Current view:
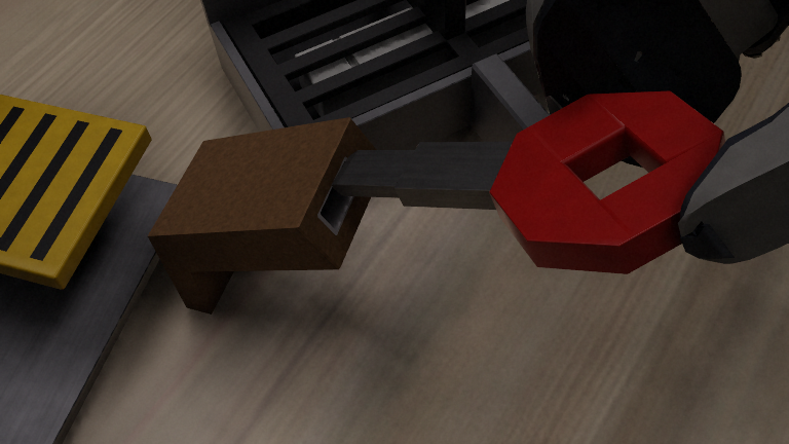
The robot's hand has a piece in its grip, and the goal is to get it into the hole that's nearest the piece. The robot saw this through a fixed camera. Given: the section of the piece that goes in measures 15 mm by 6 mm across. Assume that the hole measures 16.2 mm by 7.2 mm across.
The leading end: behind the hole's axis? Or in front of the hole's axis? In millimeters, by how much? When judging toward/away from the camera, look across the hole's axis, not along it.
in front, 1.4 mm
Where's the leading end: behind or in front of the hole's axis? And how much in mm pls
in front, 1.4 mm
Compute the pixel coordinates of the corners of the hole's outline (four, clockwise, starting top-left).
[344, 160], [360, 178], [336, 231], [319, 213]
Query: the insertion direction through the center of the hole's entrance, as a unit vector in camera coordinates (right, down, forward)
[-0.79, 0.05, 0.61]
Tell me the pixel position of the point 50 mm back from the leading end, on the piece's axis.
[536, 175]
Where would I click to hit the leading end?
[340, 172]
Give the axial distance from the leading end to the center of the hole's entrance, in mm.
2.0 mm
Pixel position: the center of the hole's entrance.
[340, 195]
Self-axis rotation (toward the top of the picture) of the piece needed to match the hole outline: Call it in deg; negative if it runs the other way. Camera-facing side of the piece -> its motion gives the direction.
-7
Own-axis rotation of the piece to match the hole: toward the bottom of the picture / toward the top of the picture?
down
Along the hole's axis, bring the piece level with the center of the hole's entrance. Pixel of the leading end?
[334, 173]
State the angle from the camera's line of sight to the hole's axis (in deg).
49°
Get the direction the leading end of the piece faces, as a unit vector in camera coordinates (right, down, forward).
[-0.84, -0.04, 0.54]
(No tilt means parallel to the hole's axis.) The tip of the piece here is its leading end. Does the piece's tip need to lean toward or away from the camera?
It needs to lean away from the camera.
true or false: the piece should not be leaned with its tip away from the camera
false
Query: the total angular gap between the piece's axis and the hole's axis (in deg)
7°
